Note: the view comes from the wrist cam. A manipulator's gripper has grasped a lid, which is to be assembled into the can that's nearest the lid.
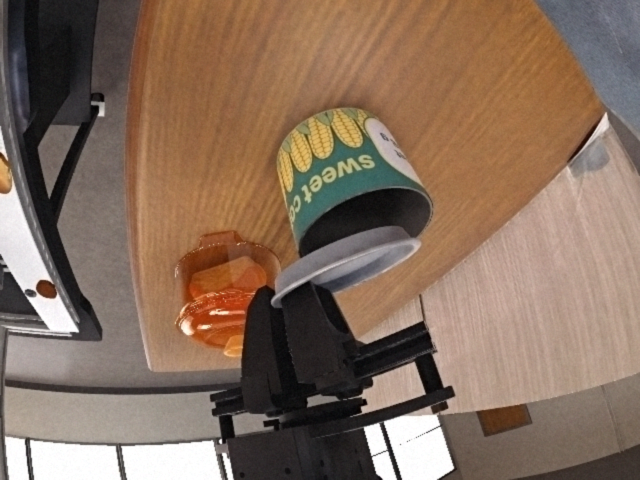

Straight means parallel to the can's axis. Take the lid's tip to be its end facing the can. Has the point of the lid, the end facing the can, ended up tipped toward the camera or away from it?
Toward the camera
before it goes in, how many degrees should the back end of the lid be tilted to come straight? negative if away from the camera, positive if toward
+15.2°
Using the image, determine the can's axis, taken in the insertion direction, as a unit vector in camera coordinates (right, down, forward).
[-0.25, -0.81, 0.53]
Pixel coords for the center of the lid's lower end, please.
(340, 259)
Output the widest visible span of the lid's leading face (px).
141 px
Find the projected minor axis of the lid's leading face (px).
32 px
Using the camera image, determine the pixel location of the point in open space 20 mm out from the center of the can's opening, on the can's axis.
(383, 272)
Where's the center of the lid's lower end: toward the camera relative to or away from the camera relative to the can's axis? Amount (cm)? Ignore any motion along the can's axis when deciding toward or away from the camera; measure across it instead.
Toward, 0.51 cm
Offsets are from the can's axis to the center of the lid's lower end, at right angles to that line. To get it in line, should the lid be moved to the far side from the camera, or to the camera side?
To the far side from the camera, 5.1 mm.
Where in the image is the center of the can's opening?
(368, 234)
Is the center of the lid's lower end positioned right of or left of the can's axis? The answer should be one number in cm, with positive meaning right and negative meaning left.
-1.50
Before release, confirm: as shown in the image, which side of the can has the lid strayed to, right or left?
Left
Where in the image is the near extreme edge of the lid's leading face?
(330, 243)
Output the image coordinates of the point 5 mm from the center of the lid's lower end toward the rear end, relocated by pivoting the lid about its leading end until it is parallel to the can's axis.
(344, 269)
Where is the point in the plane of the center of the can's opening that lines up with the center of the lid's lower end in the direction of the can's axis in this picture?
(334, 241)
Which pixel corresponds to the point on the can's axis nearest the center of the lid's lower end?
(375, 252)
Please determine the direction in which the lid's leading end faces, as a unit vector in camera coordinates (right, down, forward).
[-0.36, -0.88, 0.30]
